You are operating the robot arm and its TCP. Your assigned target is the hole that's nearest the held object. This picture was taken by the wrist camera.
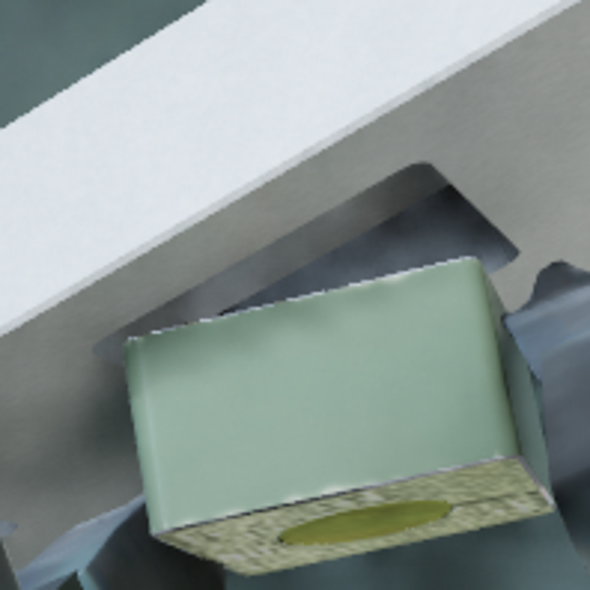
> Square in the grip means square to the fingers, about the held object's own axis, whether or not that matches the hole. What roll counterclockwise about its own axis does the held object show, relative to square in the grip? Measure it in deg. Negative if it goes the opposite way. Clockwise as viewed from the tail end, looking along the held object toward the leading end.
-7
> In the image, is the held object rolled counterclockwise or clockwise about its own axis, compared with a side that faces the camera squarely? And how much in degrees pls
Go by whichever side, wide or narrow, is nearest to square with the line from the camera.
10 deg counterclockwise
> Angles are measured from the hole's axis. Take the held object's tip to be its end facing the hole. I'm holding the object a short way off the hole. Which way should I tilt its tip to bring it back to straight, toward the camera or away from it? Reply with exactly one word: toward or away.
away
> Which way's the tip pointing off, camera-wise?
Toward the camera.
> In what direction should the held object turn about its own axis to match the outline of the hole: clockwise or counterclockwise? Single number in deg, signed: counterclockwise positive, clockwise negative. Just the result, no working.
8
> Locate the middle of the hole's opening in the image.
(317, 299)
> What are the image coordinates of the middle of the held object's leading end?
(332, 339)
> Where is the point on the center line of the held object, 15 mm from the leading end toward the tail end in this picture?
(357, 472)
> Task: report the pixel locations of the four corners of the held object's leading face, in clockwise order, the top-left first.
(114, 339), (479, 251), (523, 340), (215, 410)
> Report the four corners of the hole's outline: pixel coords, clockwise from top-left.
(82, 349), (424, 155), (524, 255), (232, 413)
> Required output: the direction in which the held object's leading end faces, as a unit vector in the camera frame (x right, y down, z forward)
[-0.16, -0.95, 0.26]
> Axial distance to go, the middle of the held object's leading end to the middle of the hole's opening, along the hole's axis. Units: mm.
5.0 mm
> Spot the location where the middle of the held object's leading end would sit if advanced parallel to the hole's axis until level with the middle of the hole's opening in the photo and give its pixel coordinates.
(315, 300)
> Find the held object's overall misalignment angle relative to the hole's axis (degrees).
14
